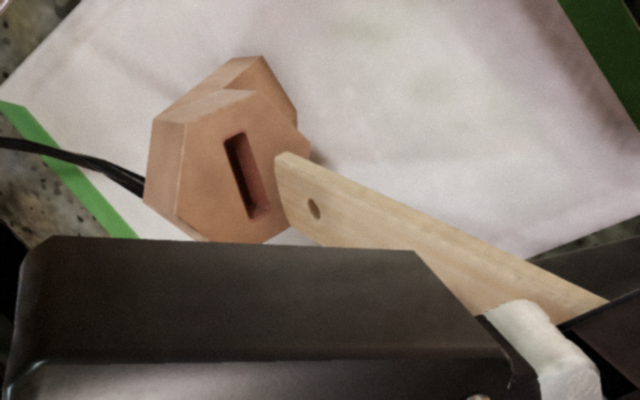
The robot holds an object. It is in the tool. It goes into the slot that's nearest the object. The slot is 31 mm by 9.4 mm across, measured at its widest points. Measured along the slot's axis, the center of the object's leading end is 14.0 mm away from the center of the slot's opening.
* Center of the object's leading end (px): [284, 187]
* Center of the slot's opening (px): [247, 176]
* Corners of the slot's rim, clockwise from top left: [222, 141], [244, 130], [270, 209], [249, 221]
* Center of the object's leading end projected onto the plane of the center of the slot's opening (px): [262, 181]
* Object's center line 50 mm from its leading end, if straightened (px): [383, 211]

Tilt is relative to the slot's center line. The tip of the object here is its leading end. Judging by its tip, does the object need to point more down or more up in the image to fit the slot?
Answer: down

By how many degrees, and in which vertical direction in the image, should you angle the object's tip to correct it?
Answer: 8° down

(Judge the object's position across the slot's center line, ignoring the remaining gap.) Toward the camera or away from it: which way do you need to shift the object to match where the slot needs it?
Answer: Toward

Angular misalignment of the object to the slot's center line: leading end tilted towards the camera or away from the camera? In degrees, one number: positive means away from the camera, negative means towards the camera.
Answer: +1

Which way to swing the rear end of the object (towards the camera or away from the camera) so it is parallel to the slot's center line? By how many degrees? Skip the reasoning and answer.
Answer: Away, 1 degree

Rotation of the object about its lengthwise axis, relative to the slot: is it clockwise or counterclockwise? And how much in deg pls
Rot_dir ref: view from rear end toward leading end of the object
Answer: Clockwise, 1 degree

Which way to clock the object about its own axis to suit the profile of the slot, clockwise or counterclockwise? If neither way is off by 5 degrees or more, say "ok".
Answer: ok
